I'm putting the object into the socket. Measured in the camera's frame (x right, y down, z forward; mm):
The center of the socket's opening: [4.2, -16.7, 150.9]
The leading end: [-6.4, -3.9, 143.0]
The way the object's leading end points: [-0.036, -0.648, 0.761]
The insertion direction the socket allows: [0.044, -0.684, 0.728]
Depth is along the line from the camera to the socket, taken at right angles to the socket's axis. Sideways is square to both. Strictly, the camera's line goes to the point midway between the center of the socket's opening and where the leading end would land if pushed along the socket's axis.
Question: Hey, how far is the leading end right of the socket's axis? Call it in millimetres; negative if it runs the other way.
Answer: -9.7
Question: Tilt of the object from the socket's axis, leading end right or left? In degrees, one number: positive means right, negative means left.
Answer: -4
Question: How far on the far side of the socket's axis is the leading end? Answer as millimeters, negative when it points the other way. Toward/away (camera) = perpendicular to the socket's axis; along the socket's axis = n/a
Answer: 4.6
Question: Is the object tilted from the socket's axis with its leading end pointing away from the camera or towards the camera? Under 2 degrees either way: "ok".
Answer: away
